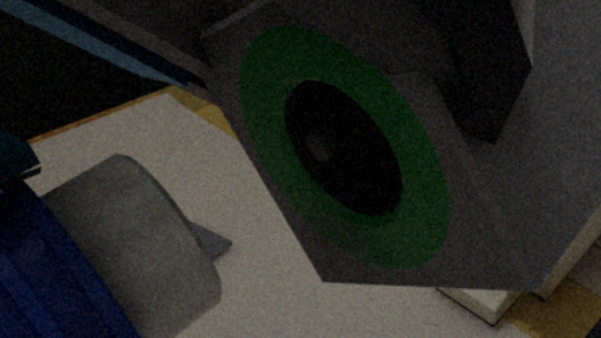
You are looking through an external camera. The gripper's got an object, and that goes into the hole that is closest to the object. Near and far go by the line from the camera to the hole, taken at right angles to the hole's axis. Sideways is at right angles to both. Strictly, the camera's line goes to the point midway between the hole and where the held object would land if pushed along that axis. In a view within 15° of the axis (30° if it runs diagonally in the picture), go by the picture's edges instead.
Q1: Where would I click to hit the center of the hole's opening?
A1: [335, 153]

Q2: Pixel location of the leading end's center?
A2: [170, 227]

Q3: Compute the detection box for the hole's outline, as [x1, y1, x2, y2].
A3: [276, 79, 401, 222]

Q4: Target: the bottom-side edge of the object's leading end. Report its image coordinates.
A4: [222, 300]

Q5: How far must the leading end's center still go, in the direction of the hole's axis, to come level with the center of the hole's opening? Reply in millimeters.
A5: 34 mm

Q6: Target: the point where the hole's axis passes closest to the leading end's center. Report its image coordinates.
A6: [202, 257]

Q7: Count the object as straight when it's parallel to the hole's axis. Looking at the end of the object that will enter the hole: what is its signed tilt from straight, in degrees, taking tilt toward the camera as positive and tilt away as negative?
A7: 8°

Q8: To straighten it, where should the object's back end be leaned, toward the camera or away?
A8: It should be leaned toward the camera.

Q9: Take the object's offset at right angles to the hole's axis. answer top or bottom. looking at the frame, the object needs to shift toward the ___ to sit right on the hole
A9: bottom

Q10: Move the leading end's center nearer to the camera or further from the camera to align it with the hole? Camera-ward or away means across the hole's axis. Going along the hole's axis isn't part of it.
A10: nearer

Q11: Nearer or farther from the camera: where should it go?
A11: nearer
